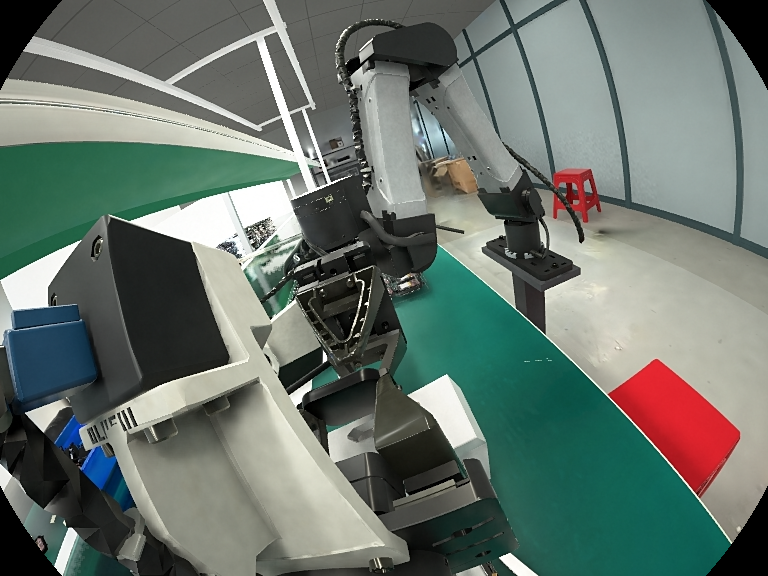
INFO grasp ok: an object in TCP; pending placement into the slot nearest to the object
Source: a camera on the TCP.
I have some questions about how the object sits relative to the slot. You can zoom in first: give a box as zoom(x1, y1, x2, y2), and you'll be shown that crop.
zoom(290, 340, 490, 540)
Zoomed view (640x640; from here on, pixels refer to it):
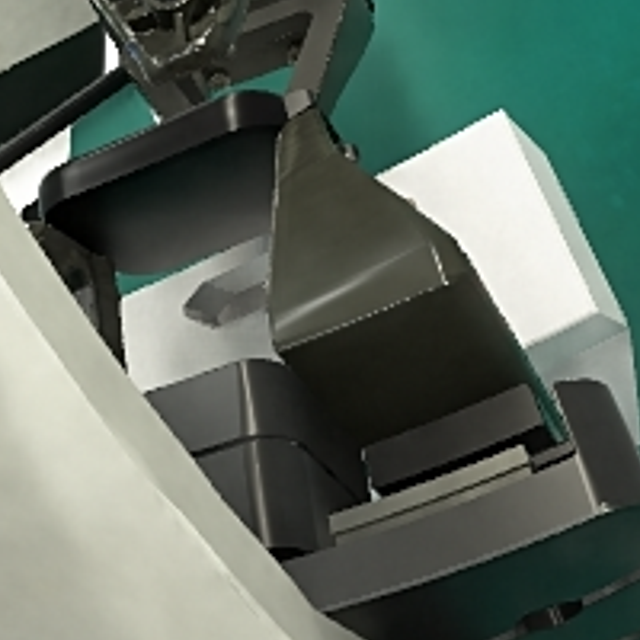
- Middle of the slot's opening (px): [295, 266]
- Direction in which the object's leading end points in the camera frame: [0.36, 0.65, 0.67]
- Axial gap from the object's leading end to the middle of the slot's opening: 25 mm
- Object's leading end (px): [238, 229]
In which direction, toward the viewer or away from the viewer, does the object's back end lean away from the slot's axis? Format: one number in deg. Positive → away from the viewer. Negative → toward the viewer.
-4
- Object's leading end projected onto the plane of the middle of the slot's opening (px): [302, 255]
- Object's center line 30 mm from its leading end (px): [161, 167]
